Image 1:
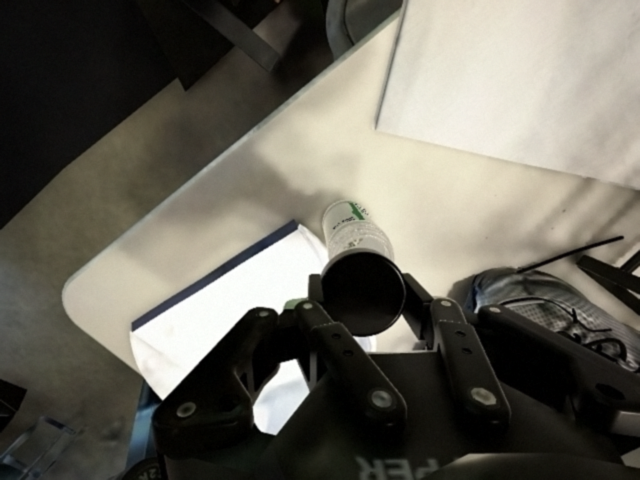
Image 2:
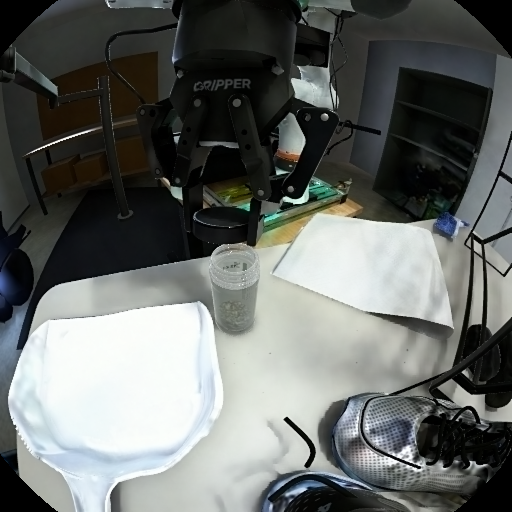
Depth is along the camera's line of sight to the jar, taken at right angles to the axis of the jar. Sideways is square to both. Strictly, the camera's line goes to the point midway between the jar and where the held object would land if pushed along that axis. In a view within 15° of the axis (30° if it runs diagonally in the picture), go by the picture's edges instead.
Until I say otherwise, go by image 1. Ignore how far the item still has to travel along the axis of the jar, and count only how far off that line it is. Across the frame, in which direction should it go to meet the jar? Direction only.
right
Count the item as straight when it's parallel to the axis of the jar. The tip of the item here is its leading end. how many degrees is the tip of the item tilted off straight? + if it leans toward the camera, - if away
-11°
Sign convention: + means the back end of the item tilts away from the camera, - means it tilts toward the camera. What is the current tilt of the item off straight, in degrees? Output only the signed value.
-11
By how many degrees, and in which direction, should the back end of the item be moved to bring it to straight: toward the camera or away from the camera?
11°, away from the camera
